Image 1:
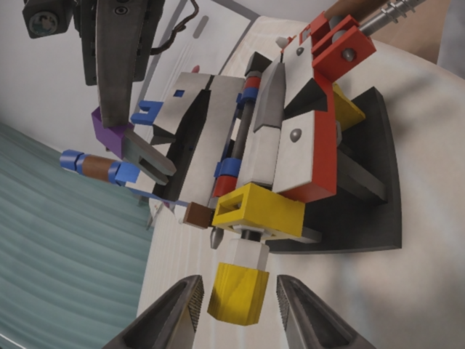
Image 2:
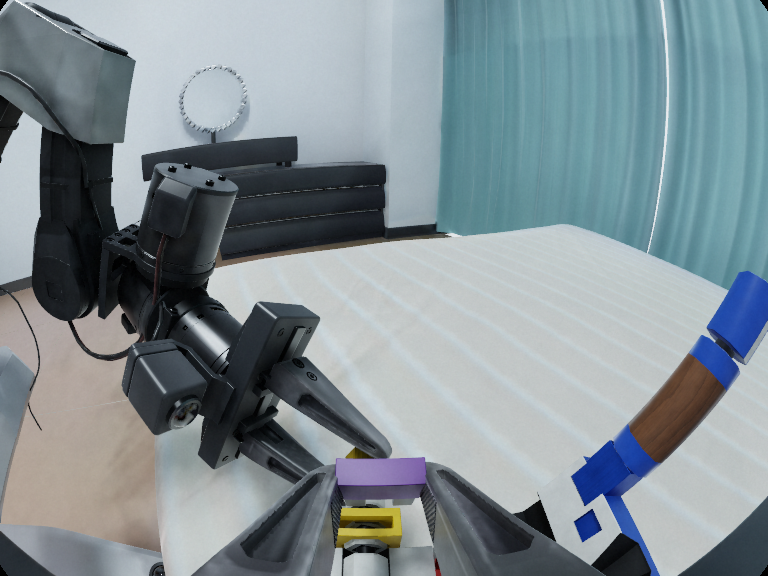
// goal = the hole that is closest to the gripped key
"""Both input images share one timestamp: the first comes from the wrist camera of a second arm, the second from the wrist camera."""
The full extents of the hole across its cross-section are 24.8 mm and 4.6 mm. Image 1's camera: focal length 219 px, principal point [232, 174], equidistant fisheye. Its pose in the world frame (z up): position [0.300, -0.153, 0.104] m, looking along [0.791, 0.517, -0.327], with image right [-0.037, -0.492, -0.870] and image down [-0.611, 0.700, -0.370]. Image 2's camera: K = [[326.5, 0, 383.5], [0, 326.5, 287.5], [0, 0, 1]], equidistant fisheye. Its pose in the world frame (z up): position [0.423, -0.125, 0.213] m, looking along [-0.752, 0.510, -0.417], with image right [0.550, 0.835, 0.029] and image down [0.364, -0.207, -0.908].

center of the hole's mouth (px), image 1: [228, 205]
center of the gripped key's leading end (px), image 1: [170, 178]
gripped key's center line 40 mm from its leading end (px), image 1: [103, 124]
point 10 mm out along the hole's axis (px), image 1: [208, 198]
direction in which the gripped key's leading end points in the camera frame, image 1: [0.77, 0.60, 0.21]
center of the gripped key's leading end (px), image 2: [378, 502]
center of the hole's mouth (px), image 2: [365, 522]
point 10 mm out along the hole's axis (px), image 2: [364, 513]
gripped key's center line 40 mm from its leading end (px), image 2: [380, 474]
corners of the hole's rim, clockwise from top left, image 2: [337, 515], [392, 516], [393, 528], [337, 527]
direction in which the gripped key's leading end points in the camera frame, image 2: [-0.03, 0.76, 0.65]
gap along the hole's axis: 27.5 mm
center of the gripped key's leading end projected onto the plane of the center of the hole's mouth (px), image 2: [377, 529]
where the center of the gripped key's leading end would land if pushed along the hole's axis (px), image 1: [225, 200]
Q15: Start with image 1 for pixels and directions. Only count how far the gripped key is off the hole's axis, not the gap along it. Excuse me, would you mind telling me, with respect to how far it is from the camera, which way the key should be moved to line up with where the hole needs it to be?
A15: Nearer the camera
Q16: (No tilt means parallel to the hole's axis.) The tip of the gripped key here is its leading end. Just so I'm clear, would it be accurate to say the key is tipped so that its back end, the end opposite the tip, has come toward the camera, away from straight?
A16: No
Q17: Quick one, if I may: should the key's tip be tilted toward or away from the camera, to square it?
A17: Away
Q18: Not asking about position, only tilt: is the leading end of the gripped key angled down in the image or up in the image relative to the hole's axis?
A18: down
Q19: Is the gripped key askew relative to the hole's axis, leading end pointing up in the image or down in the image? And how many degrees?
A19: down, 15°
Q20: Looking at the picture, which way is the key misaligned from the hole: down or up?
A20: Up
